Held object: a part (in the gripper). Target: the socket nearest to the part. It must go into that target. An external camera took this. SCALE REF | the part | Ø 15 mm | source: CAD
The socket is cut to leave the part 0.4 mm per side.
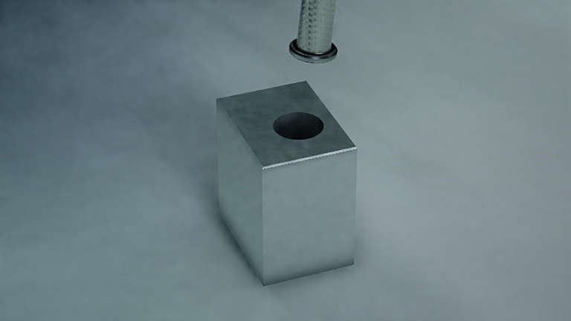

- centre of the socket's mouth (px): (298, 125)
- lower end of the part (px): (312, 52)
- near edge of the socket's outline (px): (298, 139)
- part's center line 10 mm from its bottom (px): (316, 23)
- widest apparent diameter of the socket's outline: 50 px
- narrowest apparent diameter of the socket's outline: 27 px
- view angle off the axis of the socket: 57 deg
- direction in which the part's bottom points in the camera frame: [-0.10, 0.86, 0.50]
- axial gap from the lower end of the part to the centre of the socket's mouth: 20.7 mm
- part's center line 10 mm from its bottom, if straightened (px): (313, 24)
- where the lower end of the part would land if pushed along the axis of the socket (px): (312, 109)

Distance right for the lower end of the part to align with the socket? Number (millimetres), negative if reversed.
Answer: -4.4

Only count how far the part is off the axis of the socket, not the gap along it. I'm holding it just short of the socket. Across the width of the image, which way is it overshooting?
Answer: To the right.

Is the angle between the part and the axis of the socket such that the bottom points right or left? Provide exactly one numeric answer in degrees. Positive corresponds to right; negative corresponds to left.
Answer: -6

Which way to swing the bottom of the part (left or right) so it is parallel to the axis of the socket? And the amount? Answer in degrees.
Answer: 6 deg right

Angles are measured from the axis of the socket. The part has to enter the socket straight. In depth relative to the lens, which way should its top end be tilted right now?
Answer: Toward the lens

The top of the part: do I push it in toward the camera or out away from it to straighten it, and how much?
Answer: In toward the camera, 4 degrees

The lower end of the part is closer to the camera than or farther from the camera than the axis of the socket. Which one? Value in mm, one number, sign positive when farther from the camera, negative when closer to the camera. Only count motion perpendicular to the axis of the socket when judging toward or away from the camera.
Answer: 9.7
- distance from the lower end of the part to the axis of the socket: 10.6 mm
